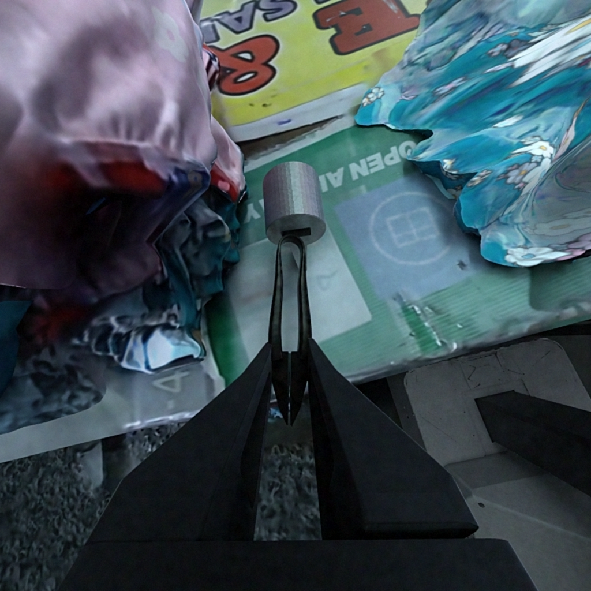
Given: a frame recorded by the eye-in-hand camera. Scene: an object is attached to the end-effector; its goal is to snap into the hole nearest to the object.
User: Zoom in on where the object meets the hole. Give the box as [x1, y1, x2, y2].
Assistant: [200, 190, 350, 340]
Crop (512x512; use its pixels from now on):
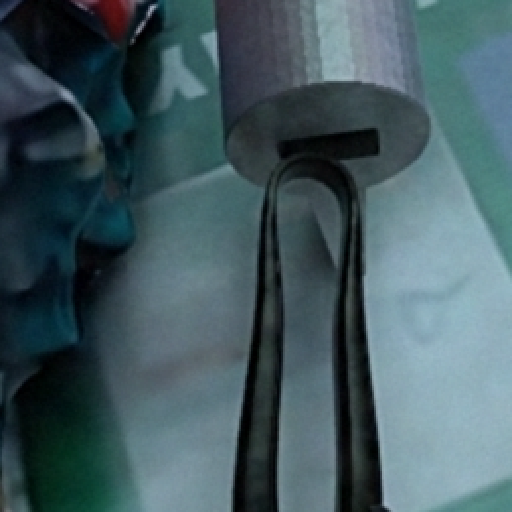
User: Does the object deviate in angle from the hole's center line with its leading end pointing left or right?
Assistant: right
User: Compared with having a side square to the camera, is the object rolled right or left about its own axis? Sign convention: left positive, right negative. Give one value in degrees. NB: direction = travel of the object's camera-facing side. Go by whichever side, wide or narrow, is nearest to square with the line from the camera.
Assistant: -9
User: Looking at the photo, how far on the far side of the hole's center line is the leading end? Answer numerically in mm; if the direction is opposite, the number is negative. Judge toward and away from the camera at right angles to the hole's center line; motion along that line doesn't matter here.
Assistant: 0.4
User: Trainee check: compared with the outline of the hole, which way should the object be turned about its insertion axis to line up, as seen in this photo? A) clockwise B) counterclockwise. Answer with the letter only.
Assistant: B
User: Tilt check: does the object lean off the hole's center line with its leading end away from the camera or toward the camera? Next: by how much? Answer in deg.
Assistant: 0°
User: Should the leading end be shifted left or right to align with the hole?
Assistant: right
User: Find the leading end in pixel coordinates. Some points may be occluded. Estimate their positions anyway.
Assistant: [310, 161]
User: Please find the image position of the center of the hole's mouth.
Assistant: [328, 148]
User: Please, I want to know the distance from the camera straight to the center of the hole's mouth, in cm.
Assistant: 13.1 cm
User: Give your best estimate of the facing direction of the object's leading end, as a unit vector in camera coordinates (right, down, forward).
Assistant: [0.00, -0.97, 0.23]
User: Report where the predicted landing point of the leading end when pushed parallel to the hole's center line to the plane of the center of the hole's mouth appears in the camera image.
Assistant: [309, 151]
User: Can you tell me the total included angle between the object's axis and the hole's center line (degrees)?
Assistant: 5°
